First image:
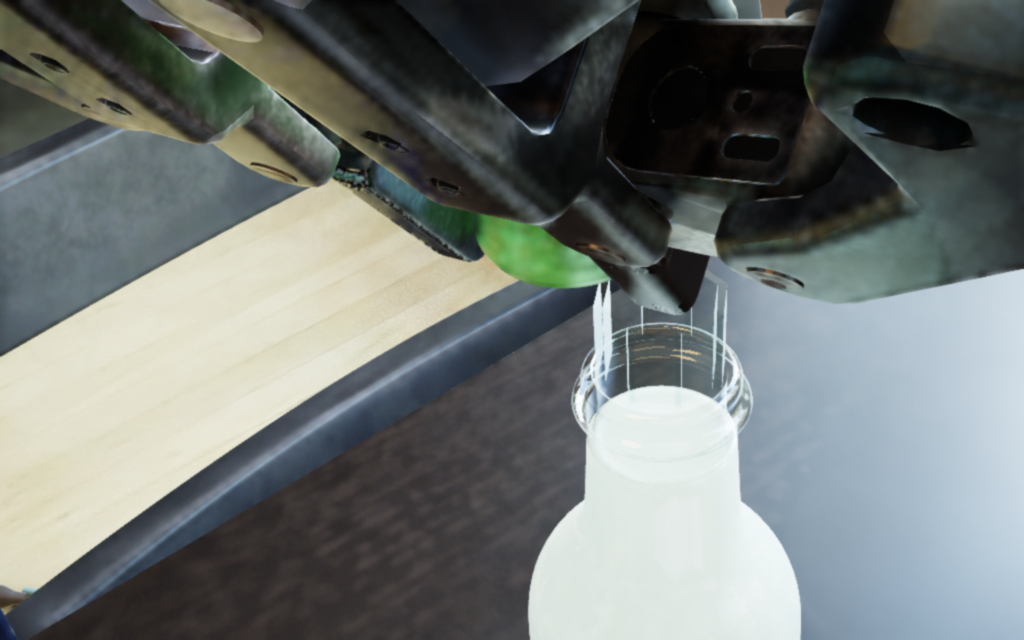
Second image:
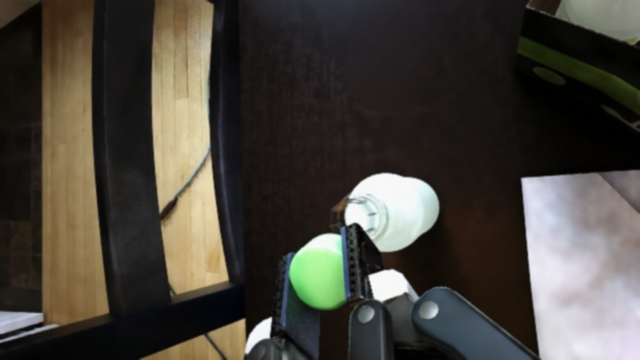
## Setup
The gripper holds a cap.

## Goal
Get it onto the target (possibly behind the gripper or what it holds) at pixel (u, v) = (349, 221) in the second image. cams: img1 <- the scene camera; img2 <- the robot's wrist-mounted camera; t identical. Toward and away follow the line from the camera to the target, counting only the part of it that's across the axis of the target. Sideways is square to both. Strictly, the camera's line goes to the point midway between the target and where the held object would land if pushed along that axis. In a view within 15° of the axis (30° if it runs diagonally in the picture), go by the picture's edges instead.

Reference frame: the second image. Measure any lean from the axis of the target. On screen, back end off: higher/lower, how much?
Lower, 8°

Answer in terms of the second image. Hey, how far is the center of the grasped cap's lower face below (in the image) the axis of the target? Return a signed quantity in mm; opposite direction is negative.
14.6

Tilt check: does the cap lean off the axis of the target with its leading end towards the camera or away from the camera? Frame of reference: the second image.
Away

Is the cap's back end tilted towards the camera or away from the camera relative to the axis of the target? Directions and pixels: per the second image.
Towards

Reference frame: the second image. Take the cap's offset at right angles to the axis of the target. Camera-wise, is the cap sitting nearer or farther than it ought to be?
farther

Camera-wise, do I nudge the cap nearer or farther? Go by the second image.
nearer
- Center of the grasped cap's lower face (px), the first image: (570, 224)
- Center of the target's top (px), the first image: (660, 295)
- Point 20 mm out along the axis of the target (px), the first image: (659, 178)
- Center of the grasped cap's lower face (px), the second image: (332, 263)
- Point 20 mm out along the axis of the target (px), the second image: (333, 224)
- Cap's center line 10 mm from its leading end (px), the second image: (326, 271)
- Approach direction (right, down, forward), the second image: [0.40, 0.02, 0.92]
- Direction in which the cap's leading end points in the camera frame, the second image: [0.29, -0.09, 0.95]
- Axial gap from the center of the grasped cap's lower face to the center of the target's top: 19.5 mm
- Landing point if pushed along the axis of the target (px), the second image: (348, 255)
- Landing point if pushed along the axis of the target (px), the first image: (577, 340)

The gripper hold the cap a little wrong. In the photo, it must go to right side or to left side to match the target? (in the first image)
Right side

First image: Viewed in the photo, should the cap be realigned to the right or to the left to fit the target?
Right
